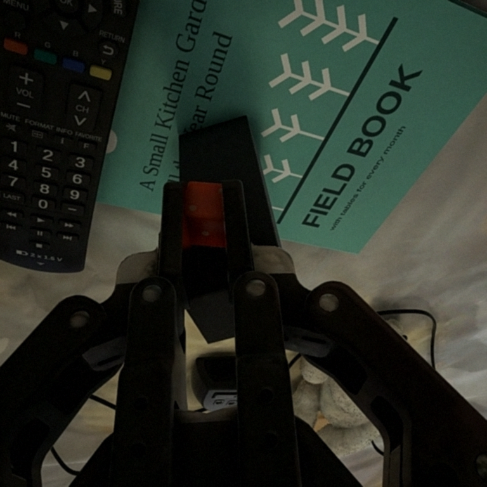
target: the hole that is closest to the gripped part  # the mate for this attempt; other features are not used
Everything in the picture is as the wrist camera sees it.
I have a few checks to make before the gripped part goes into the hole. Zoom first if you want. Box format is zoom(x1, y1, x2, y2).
zoom(160, 160, 280, 280)
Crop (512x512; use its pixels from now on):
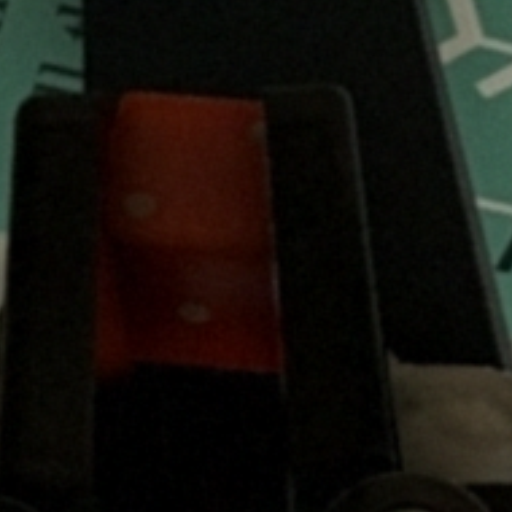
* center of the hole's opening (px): (259, 375)
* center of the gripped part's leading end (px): (218, 295)
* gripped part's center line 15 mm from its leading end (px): (204, 177)
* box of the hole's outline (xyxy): [154, 275, 373, 482]
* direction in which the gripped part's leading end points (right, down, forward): [0.01, 0.58, 0.81]
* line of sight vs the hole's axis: 46°
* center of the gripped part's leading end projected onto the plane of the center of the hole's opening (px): (255, 375)
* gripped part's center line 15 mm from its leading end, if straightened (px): (157, 165)
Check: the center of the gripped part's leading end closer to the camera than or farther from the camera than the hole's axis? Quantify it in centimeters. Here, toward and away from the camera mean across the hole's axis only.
0.0 cm
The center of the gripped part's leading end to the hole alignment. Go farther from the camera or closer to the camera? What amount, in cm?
0.0 cm
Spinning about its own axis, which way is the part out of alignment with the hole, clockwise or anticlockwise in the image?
It's out clockwise.
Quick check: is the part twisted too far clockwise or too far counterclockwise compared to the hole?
clockwise
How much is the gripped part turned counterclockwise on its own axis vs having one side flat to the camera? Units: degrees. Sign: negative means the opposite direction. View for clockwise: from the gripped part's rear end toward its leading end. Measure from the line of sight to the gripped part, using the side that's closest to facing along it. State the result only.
-15
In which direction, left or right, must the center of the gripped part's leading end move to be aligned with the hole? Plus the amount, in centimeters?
0.0 cm
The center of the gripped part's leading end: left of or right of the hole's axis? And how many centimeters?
0.0 cm
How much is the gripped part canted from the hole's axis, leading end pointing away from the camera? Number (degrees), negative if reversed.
12
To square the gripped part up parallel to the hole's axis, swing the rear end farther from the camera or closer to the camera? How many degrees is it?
farther, 12°
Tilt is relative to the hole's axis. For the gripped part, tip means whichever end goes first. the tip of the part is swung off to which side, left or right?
left
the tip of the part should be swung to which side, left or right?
right
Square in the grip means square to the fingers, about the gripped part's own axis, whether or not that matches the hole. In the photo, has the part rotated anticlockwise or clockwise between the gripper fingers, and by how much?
It has rotated 11° clockwise between the fingers.
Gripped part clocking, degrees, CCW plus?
-11°
